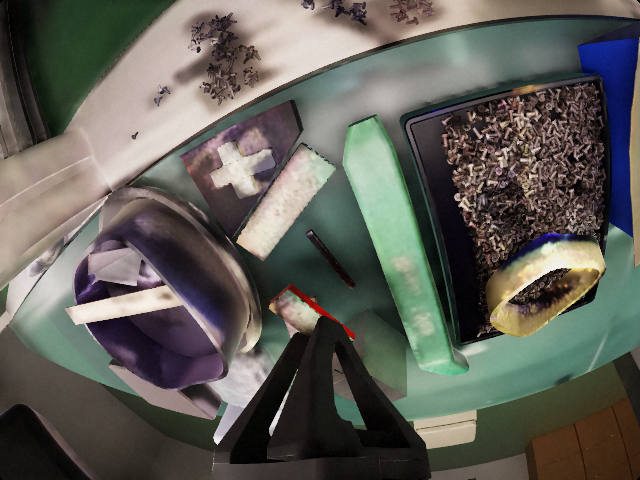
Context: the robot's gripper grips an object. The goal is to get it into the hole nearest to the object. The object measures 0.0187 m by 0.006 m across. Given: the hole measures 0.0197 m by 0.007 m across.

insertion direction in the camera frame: [0.75, 0.63, 0.21]
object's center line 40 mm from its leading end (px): (289, 303)
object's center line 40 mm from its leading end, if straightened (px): (287, 305)
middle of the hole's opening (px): (344, 368)
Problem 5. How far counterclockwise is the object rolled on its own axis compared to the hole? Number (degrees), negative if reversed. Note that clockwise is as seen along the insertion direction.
3
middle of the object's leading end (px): (343, 344)
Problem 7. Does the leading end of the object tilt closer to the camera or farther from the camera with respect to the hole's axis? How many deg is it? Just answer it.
farther, 1 degree
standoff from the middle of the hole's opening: 11 mm
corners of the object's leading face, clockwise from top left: (332, 347), (355, 333), (355, 341), (331, 355)
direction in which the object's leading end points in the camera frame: [0.73, 0.65, 0.21]
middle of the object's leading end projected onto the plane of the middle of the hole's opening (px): (356, 353)
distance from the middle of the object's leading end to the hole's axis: 11 mm
